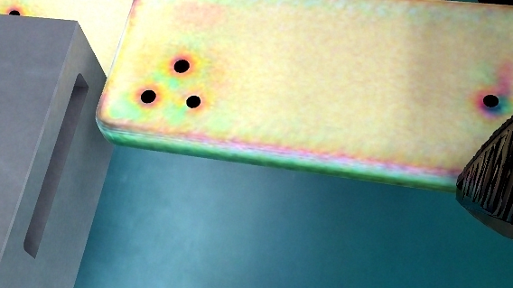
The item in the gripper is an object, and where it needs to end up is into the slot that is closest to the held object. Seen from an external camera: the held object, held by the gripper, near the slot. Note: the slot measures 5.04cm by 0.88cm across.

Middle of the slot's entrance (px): (57, 162)
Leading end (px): (118, 56)
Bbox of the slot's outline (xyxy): [21, 70, 88, 259]
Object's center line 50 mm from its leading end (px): (302, 76)
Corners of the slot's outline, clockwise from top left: (79, 70), (88, 87), (35, 259), (21, 248)
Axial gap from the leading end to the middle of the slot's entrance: 8 mm
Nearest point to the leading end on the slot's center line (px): (84, 166)

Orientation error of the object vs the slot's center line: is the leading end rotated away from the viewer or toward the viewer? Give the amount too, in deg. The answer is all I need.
0°

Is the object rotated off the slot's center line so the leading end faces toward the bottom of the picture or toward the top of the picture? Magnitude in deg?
0°

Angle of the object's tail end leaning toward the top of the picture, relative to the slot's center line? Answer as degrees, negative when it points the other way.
0

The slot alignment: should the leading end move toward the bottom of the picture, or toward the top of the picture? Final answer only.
Down

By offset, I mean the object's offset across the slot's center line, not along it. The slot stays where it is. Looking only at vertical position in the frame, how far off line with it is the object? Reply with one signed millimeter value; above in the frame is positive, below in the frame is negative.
+30 mm

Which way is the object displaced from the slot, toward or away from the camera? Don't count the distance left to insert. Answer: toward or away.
away

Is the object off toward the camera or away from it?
away
